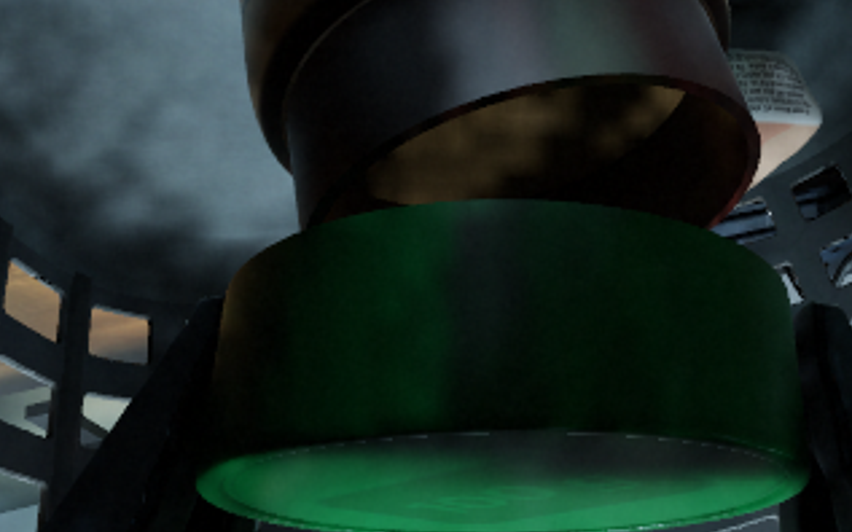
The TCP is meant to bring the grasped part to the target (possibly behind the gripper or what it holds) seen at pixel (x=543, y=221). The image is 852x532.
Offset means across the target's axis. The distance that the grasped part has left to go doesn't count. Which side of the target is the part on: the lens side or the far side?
the far side
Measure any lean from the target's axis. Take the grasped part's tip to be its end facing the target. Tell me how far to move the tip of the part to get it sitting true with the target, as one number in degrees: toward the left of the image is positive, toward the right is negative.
14°
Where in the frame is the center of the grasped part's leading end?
[515, 328]
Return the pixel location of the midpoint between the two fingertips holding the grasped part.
[517, 327]
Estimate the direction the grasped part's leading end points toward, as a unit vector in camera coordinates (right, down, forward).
[-0.03, -0.87, 0.48]
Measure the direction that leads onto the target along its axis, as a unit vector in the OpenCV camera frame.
[-0.27, -0.84, 0.47]
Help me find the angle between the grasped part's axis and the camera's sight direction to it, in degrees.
70 degrees
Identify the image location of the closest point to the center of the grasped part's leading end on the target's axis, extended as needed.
[566, 304]
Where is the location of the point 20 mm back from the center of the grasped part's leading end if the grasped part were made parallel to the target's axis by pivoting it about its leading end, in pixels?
[555, 489]
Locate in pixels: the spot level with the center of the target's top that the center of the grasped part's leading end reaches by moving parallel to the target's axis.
[495, 245]
